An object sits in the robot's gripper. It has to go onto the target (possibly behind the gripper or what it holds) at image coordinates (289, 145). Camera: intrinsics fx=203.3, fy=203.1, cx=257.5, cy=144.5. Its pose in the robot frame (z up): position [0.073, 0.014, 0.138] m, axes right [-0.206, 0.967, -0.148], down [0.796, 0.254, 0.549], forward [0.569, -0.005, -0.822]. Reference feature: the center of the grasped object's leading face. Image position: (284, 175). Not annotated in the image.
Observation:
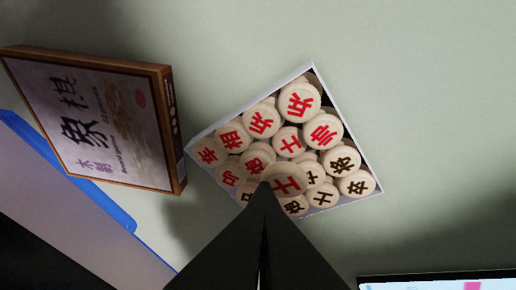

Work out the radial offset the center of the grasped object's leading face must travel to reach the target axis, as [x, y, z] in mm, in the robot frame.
[3.9, 3.1, 0.0]
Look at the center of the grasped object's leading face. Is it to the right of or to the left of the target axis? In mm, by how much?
left, 2 mm
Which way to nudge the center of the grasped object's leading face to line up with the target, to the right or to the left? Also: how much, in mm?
right, 2 mm
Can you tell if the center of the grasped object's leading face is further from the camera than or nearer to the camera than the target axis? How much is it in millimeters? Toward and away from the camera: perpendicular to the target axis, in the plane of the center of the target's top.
nearer, 5 mm
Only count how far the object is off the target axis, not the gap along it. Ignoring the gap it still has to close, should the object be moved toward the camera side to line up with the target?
No
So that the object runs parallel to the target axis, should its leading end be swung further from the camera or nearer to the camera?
further
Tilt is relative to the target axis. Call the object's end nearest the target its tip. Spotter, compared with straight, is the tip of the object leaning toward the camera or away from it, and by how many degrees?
Toward the camera, 7.7°
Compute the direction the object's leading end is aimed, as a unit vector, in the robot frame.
[-0.13, -0.03, -0.99]
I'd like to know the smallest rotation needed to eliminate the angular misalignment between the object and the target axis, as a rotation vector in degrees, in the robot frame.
[2, -7, 0]
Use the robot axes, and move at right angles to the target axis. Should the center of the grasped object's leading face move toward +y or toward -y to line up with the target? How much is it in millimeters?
+y, 3 mm
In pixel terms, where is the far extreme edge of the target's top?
(288, 158)
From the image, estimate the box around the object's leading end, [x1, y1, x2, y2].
[263, 159, 306, 188]
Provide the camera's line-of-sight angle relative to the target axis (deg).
33.5°
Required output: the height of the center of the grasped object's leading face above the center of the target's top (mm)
38 mm
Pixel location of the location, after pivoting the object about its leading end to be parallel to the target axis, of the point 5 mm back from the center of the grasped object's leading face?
(284, 180)
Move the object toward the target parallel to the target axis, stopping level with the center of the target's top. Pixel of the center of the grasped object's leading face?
(286, 140)
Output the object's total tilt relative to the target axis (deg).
7.7°
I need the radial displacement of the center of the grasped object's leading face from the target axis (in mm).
5 mm
